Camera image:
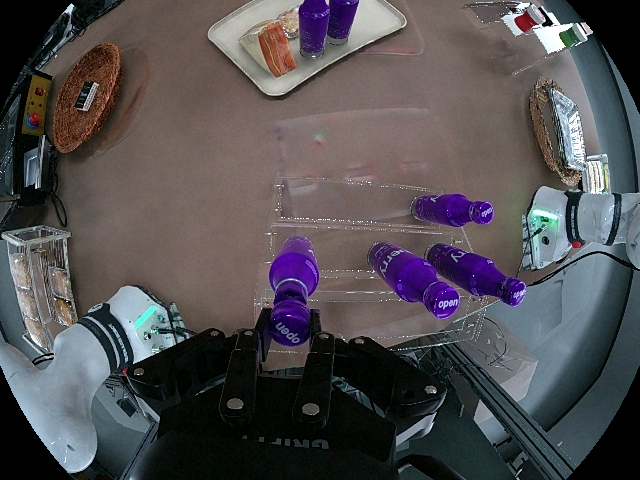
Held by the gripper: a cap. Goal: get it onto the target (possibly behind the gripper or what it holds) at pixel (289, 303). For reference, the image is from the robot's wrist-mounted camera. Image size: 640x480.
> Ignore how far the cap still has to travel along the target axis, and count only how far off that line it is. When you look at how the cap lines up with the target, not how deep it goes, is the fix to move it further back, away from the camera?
No
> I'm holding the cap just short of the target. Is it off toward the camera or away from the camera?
It's off away from the camera.
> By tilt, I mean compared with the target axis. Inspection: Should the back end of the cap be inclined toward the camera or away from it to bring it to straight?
The back end should be inclined 8° toward the camera.
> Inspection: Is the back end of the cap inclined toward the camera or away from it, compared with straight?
The back end is inclined 8° away from the camera.
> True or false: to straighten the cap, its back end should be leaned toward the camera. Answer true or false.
true
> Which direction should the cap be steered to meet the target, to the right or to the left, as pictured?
It should be steered to the left.
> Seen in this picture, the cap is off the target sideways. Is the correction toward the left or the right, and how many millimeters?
Toward the left, 2.2 mm
